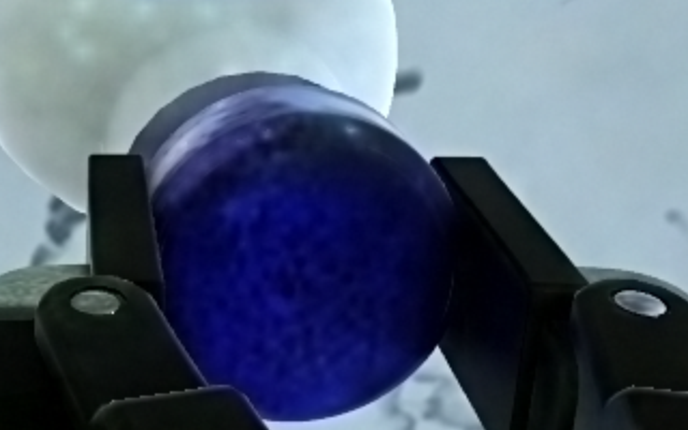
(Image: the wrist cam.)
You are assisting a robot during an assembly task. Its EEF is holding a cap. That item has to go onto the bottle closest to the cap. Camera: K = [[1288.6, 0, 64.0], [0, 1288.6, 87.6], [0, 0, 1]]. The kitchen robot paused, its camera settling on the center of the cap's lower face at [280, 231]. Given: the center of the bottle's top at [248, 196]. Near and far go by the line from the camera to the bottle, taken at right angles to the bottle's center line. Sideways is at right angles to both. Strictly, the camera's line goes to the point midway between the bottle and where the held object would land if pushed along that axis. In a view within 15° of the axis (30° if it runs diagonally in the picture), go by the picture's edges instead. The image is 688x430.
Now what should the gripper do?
Swing the cap's back end 8° to the far side, pivoting on its leading end. Shift the cap 1.9 mm left and 2.4 mm to the near side. Then guide it straight on.
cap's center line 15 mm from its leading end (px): [303, 277]
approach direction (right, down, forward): [-0.07, -0.37, 0.92]
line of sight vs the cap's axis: 24°
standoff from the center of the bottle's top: 7.5 mm
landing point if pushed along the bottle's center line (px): [267, 204]
